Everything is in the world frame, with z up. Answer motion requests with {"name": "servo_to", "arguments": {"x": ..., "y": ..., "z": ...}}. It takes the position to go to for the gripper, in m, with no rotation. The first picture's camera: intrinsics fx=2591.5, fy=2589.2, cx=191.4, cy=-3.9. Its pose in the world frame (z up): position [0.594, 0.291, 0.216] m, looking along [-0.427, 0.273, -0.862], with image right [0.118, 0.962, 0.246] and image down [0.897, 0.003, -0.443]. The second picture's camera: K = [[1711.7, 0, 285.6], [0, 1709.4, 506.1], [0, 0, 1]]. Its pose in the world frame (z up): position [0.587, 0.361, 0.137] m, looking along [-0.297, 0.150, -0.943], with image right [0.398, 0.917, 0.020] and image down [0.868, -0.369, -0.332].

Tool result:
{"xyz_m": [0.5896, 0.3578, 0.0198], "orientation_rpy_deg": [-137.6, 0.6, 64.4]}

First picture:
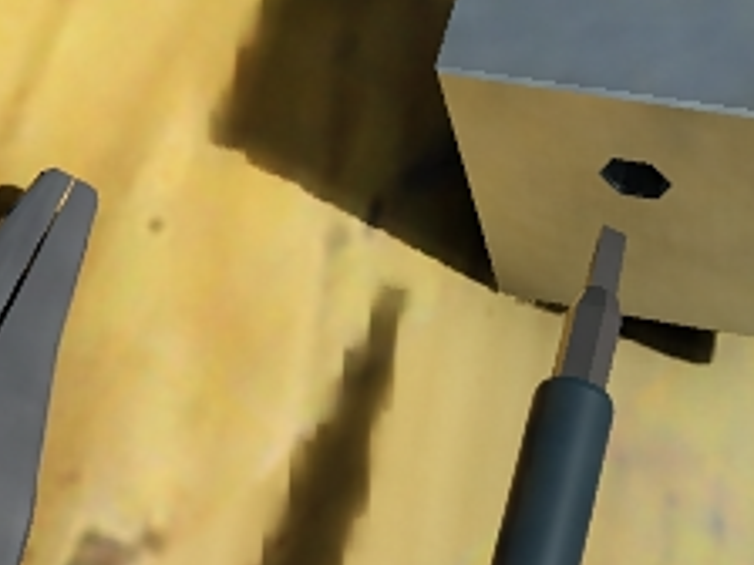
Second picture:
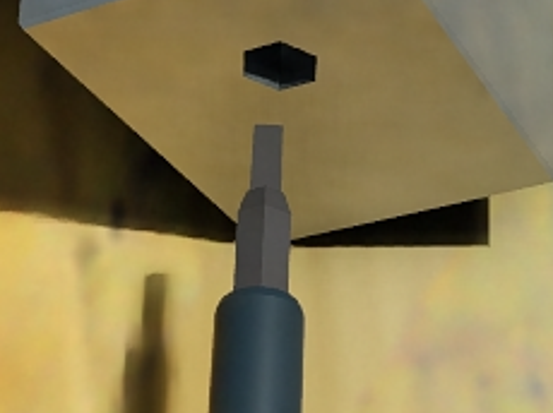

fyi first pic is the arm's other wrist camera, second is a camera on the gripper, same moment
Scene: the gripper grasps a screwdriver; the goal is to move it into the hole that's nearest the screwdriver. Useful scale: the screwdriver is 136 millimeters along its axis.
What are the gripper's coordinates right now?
[0.5896, 0.3578, 0.0198]
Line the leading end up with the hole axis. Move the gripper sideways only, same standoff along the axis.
{"name": "servo_to", "arguments": {"x": 0.5899, "y": 0.3584, "z": 0.0196}}
